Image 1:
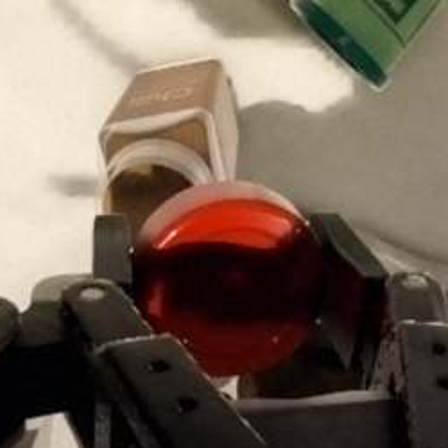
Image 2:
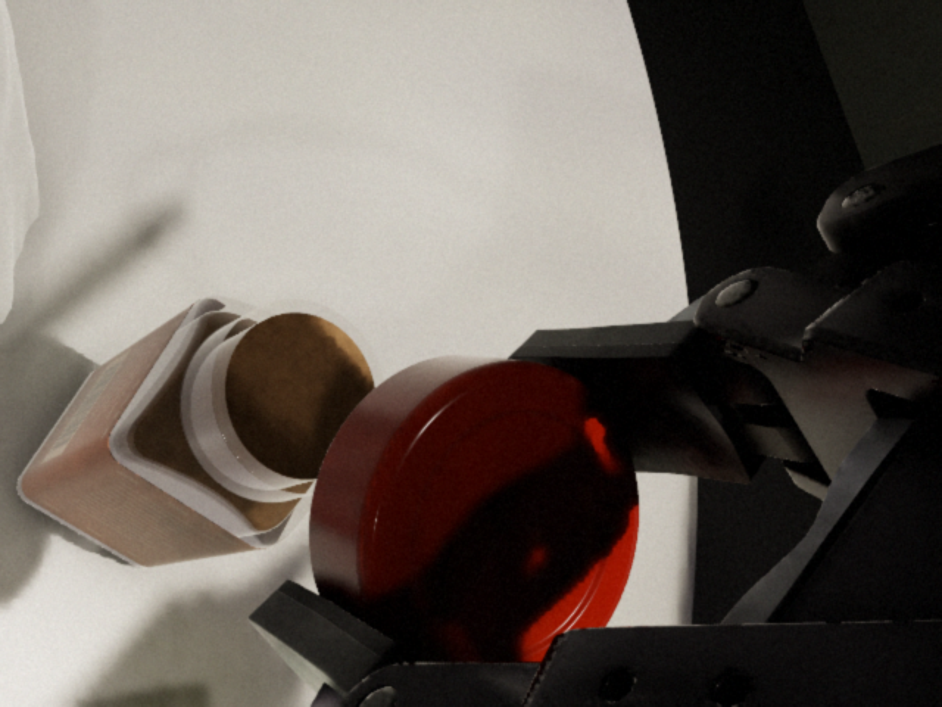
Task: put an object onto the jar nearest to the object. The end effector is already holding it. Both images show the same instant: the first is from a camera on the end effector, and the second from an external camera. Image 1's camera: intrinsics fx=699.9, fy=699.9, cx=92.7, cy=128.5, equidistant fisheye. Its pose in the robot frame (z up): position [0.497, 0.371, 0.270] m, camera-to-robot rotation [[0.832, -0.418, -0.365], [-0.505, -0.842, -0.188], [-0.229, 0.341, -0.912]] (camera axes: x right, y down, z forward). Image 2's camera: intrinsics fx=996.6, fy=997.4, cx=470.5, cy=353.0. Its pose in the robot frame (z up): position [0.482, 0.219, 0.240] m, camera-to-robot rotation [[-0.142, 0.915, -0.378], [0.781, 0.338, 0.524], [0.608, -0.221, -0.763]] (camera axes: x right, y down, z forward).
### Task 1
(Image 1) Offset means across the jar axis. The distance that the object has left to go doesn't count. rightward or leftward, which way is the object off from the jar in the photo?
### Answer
rightward

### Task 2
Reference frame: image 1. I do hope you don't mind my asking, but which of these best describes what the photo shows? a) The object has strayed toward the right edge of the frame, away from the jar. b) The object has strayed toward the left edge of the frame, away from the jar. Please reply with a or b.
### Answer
a

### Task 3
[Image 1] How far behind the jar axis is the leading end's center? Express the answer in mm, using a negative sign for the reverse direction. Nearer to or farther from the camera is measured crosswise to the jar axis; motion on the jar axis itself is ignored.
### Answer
-18.7

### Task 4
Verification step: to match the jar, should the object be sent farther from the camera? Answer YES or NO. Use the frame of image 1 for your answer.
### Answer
YES

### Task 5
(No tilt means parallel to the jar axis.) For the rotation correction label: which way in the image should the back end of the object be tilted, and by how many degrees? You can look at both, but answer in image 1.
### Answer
Left, 11.6°

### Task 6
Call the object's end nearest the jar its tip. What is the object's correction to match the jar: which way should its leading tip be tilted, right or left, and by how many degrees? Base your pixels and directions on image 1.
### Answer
Right, 11.6 degrees

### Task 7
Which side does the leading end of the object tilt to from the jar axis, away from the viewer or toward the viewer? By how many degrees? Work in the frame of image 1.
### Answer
Away, 10.7°
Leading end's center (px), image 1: (222, 268)
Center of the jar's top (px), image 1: (151, 210)
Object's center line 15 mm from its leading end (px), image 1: (234, 295)
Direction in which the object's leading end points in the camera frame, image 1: [0.00, -0.21, 0.98]
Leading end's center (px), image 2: (453, 513)
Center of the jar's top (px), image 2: (304, 394)
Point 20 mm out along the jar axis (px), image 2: (359, 373)
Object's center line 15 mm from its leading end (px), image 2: (517, 534)
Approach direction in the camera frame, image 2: [-0.61, 0.22, 0.76]
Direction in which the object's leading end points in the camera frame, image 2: [-0.55, -0.04, 0.83]
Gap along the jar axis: 55.6 mm
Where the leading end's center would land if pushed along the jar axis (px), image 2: (271, 543)
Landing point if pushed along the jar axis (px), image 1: (233, 174)

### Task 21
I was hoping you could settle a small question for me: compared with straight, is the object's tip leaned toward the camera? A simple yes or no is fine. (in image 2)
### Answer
No

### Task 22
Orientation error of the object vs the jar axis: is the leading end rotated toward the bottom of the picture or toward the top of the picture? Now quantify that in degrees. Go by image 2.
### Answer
Up, 13.8°

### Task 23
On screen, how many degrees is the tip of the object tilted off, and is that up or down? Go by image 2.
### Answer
13.8°, up

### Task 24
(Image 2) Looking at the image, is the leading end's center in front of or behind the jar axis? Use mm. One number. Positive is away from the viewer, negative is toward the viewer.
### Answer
-14.9

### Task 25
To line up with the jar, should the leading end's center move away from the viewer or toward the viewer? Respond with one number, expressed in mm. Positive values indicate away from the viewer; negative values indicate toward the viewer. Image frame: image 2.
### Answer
+14.9
